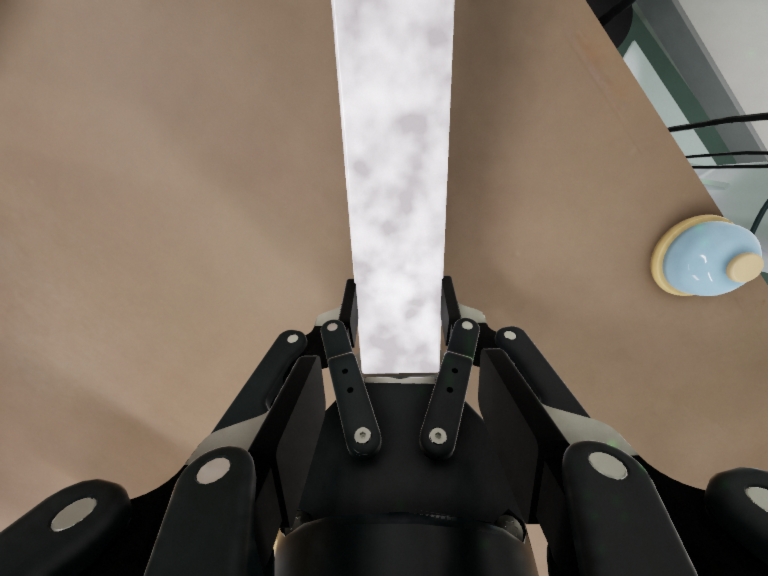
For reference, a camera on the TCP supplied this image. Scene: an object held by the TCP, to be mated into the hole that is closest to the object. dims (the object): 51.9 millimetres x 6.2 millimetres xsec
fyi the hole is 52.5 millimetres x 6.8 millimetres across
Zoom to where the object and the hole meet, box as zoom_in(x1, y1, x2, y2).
zoom_in(250, 40, 620, 410)
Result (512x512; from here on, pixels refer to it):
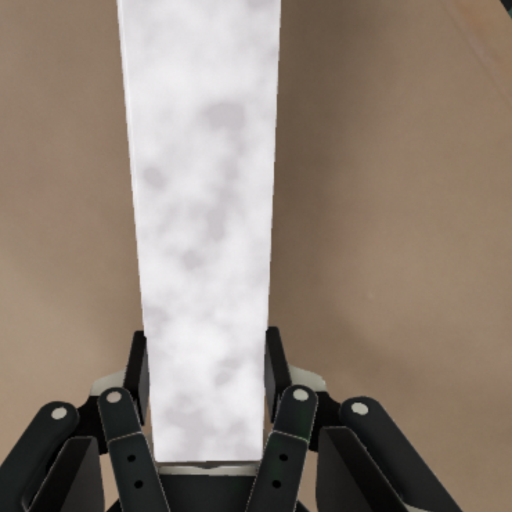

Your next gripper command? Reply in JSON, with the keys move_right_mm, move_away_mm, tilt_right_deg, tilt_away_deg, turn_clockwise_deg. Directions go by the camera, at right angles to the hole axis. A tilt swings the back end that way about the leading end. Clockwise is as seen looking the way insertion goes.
{"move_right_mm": 0.1, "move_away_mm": -0.1, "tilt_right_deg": -1, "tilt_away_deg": -9, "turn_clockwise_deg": 0}
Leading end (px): x=208, y=458
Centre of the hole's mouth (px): x=208, y=470
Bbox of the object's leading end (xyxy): [154, 453, 262, 463]
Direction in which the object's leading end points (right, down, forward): [0.04, 0.92, 0.39]
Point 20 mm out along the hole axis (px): x=207, y=441
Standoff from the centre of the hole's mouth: 8.5 mm
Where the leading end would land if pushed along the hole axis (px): x=208, y=470
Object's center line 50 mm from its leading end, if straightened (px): x=205, y=376
